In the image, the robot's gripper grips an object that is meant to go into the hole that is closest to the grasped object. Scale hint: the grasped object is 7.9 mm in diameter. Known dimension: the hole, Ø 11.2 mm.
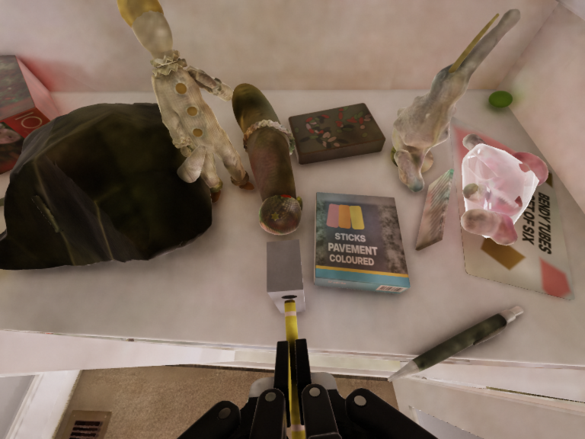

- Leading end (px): [289, 300]
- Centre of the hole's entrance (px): [289, 297]
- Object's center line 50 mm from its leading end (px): [295, 387]
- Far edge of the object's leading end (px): [289, 301]
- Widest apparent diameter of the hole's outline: 16 px
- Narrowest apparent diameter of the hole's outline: 4 px
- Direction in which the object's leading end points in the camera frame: [-0.08, -0.85, 0.52]
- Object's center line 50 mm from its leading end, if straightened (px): [294, 387]
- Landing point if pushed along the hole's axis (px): [289, 297]
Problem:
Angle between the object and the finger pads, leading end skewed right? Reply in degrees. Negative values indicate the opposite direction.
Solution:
-1
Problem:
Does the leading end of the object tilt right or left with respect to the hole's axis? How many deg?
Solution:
Left, 1 degree
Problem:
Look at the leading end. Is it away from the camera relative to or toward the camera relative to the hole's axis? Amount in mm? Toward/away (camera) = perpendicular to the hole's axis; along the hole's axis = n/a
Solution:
Hard to tell from this view: somewhere between 3 mm toward and 10 mm away. A closer look or another angle would help.
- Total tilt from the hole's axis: 1 degree
